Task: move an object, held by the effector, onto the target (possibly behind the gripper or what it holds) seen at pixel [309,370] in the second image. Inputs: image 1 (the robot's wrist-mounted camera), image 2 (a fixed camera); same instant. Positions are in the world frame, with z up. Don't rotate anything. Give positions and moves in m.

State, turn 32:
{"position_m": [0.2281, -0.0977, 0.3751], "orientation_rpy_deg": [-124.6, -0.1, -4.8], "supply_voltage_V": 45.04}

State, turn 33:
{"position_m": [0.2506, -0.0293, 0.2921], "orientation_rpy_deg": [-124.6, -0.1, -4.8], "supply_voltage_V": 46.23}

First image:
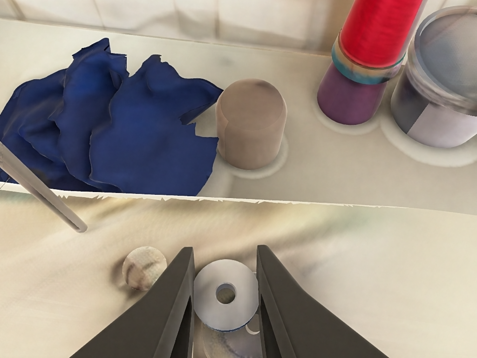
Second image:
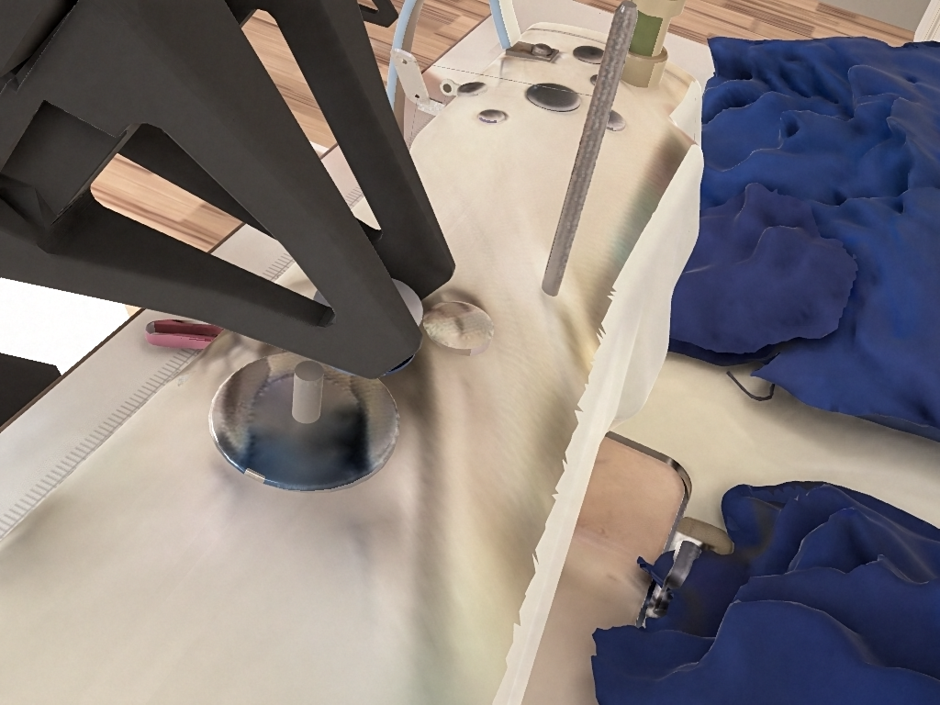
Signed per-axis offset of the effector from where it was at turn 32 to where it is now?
[0.0225, 0.0684, -0.0830]
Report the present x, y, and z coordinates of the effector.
[0.2506, -0.0293, 0.2921]
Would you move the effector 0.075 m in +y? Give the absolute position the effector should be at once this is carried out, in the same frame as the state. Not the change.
[0.2506, 0.0457, 0.2921]
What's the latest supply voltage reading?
46.23 V
